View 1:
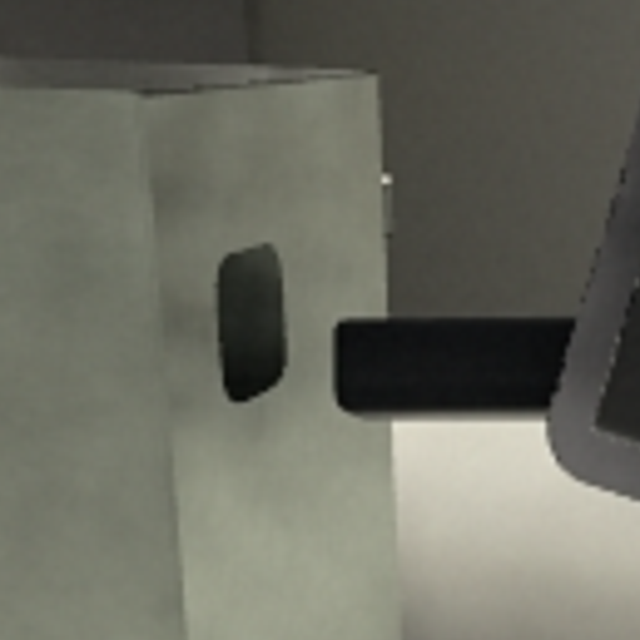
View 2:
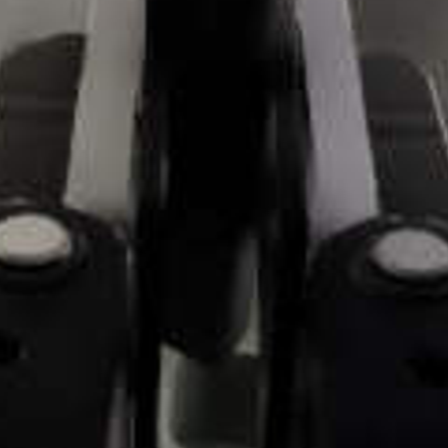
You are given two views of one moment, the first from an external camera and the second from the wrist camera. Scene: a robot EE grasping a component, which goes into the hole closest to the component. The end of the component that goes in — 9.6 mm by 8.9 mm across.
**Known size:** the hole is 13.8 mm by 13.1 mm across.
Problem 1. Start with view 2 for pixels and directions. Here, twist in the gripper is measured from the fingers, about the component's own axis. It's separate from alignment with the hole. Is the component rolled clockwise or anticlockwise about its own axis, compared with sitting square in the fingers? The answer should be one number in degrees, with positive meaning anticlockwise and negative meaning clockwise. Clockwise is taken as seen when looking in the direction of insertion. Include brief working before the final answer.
Across its leading end, its midline runs from [162, 308] to [240, 345]
Square in the fingers, that would run from [157, 325] to [245, 328]
So it's rolled about 27° clockwise
Final answer: -27

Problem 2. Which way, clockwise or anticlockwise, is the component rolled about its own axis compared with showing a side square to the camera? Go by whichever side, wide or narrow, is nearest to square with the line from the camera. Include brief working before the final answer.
Across its leading end, its midline runs from [162, 308] to [240, 345]
Square to the camera, that would run from [157, 324] to [245, 329]
So it's rolled about 25° clockwise
Final answer: clockwise

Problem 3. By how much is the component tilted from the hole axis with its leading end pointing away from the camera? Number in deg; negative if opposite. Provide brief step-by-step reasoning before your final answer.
If it were straight, the component would be seen about 34° from end-on
It's seen about 30° from end-on
Its rear end leans 34 - 30 = 4° nearer to the camera, so its leading end points further from the camera
Final answer: 4

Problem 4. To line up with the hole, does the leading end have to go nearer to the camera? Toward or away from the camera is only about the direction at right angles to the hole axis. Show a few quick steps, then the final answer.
View 2: leading end at [201, 326], hole at [237, 404]
View 1: leading end at [347, 371], hole at [253, 323]
Let g be the gap along the axis, d the offset away from view 2's camera, and s the offset to the right in view 2
s ≈ -4.6 mm
In view 2 it looks 7.5 mm out along the axis: 0.51 g + 0.86 d + 0.03 s = 7.5
In view 1 it looks 8.1 mm out along the axis: 0.92 g + 0.08 d - 0.38 s = 8.1
Solving: g = 6.5 mm, d = 5.0 mm
Final answer: yes

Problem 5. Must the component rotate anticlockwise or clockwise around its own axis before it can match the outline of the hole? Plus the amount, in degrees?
anticlockwise, 21°

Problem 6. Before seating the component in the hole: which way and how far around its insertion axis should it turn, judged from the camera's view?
counterclockwise 21°

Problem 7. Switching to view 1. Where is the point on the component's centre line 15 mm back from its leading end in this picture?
[511, 367]

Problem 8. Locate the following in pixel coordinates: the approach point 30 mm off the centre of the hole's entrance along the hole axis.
[595, 338]

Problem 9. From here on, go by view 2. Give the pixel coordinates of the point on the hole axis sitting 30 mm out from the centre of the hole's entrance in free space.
[261, 233]

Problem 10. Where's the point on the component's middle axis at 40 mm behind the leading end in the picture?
[215, 77]

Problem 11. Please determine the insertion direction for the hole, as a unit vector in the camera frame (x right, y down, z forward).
[-0.09, 0.79, 0.61]

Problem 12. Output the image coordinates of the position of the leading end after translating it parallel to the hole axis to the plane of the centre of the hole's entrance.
[198, 359]

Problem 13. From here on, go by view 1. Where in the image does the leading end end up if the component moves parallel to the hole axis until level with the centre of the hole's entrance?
[277, 368]
